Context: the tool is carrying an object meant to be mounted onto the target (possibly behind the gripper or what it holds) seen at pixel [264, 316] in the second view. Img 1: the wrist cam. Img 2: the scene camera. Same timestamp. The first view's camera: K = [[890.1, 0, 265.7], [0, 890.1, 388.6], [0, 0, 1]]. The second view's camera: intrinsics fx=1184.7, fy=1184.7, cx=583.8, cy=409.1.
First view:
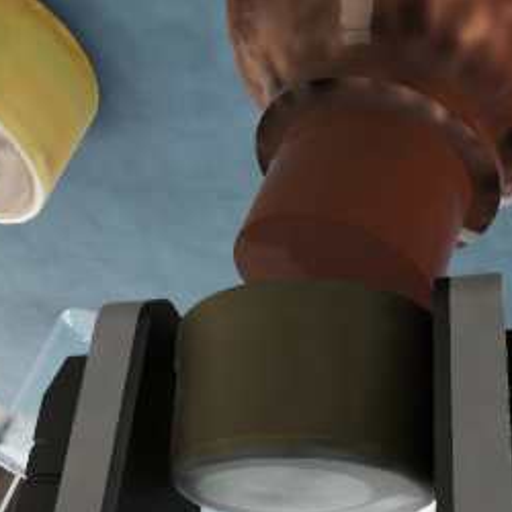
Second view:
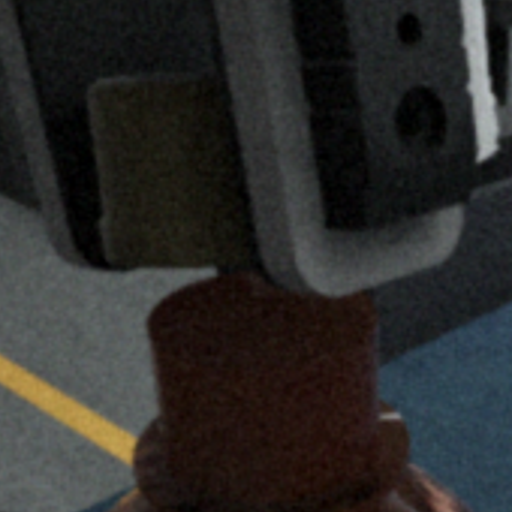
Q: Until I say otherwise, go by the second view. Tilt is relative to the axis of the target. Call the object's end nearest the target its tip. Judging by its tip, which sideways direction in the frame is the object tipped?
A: Right
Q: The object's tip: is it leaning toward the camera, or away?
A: toward
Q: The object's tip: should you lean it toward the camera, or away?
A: away
